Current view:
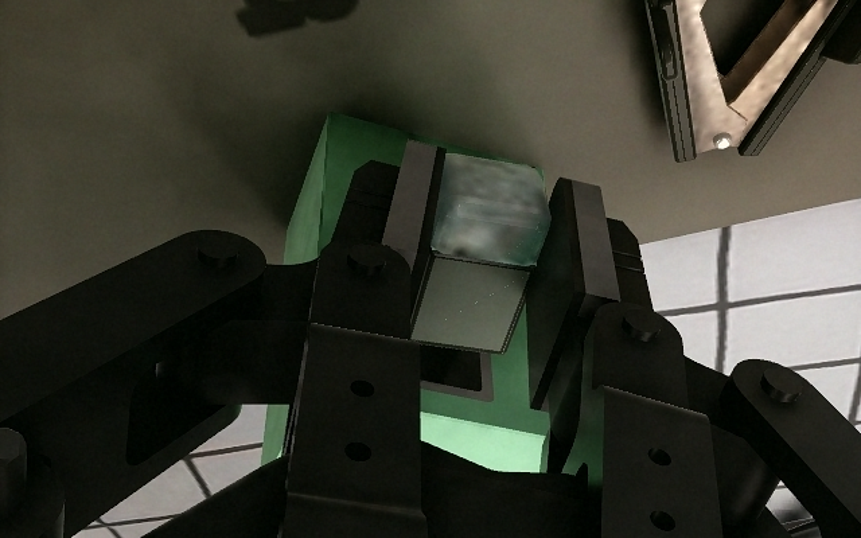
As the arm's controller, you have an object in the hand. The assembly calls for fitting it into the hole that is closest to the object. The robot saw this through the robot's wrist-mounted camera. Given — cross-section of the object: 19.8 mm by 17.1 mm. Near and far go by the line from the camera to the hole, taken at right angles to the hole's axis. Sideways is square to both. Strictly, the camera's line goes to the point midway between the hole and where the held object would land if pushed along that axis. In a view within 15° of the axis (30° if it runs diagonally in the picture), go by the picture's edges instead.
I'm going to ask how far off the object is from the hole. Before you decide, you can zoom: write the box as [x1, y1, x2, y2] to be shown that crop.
[350, 120, 700, 470]
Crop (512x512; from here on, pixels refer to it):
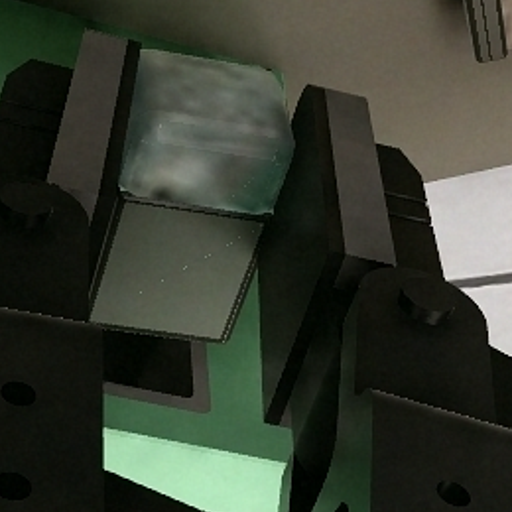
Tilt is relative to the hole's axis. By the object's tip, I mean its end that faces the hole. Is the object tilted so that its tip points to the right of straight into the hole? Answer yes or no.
yes
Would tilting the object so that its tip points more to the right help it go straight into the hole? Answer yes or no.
no
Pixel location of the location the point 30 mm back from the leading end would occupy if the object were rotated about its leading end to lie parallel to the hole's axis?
(240, 130)
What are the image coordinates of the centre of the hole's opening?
(111, 323)
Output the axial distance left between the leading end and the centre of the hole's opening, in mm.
6 mm
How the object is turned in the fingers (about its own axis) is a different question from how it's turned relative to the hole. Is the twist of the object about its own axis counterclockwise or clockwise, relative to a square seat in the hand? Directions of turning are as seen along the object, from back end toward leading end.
counterclockwise
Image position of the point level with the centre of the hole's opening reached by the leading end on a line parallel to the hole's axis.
(131, 322)
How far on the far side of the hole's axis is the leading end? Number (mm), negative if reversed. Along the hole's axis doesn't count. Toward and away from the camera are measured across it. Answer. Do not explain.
2
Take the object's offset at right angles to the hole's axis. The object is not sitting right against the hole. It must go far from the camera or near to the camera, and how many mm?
Near to the camera, by 2 mm.
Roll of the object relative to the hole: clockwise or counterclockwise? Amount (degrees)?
0 degrees
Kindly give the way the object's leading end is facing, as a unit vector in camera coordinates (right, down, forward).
[-0.23, 0.76, 0.61]
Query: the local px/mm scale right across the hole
7.7
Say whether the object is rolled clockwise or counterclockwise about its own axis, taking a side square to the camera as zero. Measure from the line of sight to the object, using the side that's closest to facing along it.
counterclockwise
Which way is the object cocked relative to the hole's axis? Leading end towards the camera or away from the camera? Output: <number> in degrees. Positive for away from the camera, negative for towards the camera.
-4
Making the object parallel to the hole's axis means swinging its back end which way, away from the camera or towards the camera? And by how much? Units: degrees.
towards, 4 degrees
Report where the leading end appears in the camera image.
(147, 293)
